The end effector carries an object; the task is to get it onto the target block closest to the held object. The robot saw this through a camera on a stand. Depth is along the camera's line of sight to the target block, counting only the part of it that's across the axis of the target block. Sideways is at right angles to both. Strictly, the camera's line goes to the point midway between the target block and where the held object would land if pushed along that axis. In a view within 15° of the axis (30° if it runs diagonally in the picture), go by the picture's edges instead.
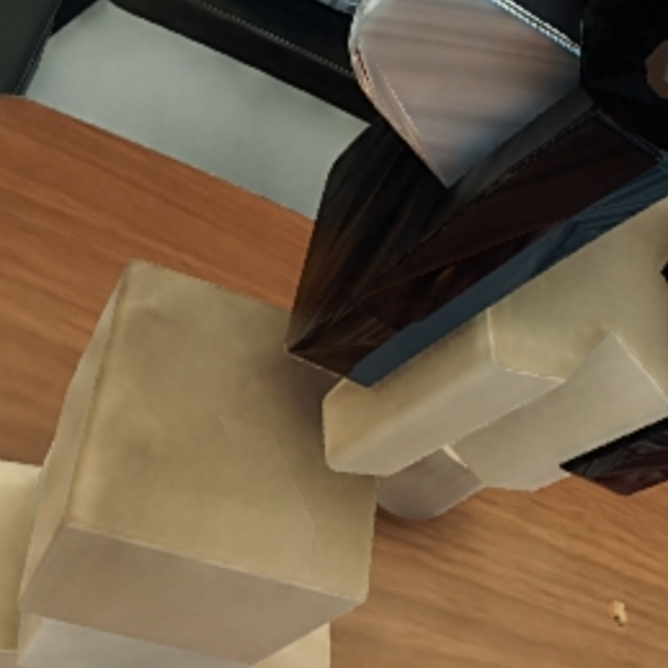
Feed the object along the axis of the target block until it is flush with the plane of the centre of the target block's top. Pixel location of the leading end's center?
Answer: (392, 395)

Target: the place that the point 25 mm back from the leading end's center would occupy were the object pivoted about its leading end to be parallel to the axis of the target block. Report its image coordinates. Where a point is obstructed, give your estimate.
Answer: (589, 226)

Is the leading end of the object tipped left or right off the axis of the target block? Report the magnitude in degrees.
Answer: left, 5°

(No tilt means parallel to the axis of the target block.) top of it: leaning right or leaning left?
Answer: right

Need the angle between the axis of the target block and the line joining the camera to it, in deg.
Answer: 33°

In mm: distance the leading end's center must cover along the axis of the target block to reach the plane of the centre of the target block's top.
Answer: 7.2 mm

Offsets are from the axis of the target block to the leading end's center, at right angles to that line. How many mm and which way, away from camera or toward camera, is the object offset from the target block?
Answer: 14.8 mm away from the camera.

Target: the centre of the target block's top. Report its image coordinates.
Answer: (245, 422)

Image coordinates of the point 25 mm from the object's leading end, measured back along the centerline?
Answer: (601, 252)

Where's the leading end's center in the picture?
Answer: (428, 364)

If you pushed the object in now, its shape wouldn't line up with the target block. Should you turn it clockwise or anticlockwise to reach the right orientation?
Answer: Turn it clockwise.

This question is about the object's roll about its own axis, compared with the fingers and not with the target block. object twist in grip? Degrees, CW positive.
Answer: -15°

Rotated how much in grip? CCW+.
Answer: +15°

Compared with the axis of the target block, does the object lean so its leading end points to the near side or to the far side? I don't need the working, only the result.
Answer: far side
